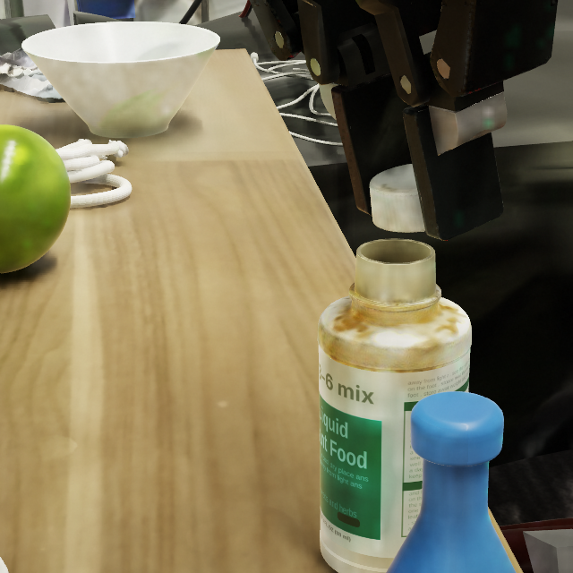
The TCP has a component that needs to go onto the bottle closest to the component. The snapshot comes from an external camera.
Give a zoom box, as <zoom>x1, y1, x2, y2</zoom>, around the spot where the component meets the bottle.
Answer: <zoom>310, 150, 550, 390</zoom>
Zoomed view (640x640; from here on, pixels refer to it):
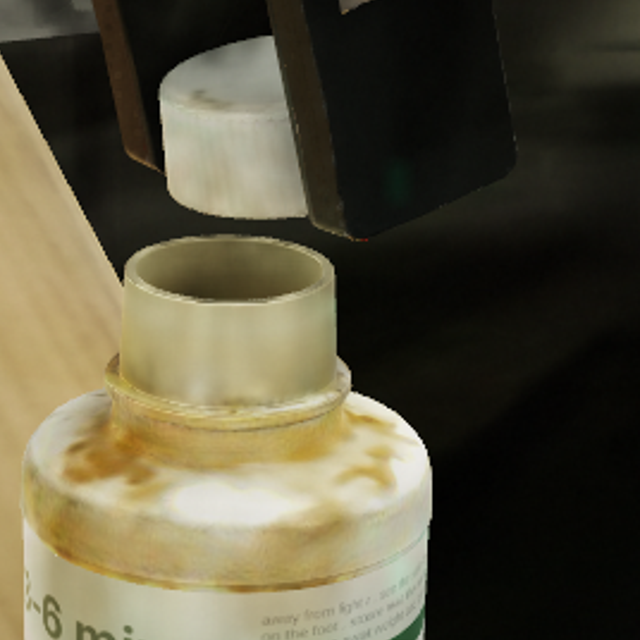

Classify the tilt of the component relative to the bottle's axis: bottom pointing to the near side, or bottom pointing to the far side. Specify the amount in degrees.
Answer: Far side, 1°

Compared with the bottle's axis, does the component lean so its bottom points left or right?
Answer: Right

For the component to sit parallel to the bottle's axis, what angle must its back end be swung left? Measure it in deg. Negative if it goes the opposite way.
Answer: -7

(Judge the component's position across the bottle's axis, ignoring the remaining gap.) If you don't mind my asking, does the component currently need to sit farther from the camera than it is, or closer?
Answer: closer

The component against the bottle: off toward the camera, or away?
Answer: away
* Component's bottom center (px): [299, 174]
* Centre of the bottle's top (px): [229, 267]
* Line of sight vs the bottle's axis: 71°
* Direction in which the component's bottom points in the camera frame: [0.14, 0.92, 0.36]
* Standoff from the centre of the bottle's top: 7 mm
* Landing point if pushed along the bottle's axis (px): [298, 242]
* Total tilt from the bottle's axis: 7°
